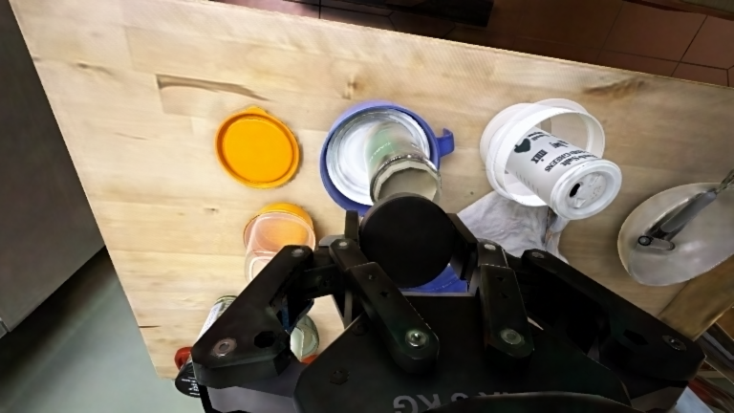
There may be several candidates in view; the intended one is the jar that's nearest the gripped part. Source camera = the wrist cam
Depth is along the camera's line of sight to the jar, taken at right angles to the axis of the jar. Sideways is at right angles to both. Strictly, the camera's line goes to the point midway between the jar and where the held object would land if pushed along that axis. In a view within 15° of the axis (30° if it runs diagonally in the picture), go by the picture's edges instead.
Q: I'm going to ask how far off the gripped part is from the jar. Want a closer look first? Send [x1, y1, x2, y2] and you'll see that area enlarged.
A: [290, 130, 490, 330]
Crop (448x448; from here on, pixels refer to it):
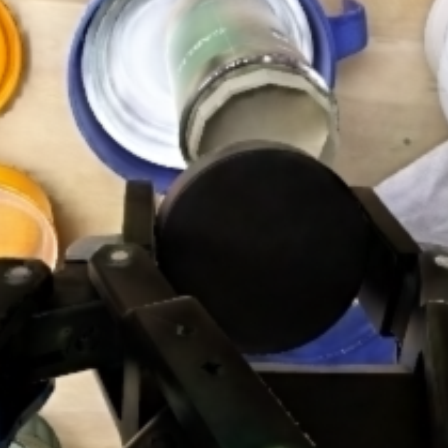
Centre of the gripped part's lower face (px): (254, 239)
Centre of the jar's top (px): (266, 148)
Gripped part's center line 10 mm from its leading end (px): (262, 252)
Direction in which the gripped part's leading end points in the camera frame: [-0.06, -0.19, 0.98]
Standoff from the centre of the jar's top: 36.5 mm
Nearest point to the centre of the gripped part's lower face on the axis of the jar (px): (296, 220)
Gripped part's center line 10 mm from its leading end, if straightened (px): (262, 265)
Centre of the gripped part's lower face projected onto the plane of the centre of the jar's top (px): (230, 165)

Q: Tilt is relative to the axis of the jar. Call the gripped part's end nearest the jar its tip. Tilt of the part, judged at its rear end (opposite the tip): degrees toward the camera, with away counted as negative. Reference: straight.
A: 19°
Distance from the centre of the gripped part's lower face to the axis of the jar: 11.5 mm
